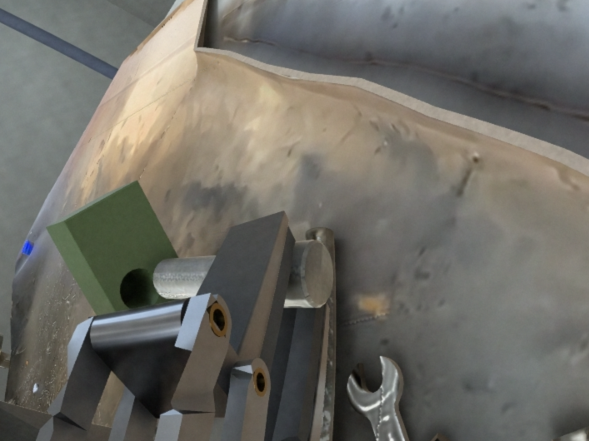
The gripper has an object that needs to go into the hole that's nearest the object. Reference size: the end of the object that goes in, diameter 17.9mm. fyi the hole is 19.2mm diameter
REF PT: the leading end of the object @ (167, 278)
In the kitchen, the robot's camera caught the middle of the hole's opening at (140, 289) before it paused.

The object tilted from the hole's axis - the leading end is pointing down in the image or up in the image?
down
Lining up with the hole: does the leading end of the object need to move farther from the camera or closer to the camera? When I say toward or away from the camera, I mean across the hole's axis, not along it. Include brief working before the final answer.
Leading end at (167, 278), hole at (140, 289)
Gap along the axis ≈ 3.7 mm
Pushed straight in, it lands at (163, 278)
Its miss has a component of 21.9 px farther from the camera
Scale that way ≈ 2.03 px/mm
Offset = 21.9 / 2.03 = 10.8 mm
=> closer
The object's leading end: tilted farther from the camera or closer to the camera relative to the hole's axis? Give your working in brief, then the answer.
Leading end at (167, 278)
50 mm back along its center line: (259, 276)
If it were straight, that would be at (231, 284)
The difference has a component of 30.0 px farther from the camera
At about 2.24 px/mm, that's 30.0 / 2.24 = 13.4 mm
Its back end leans asin(13.4 / 50) = 16° that way, so its leading end points closer to the camera
=> closer
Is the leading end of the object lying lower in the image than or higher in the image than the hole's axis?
higher
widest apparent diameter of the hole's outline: 43 px
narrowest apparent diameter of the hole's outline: 39 px
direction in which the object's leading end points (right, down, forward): [-0.71, 0.15, 0.69]
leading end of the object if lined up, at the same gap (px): (143, 290)
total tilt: 16°
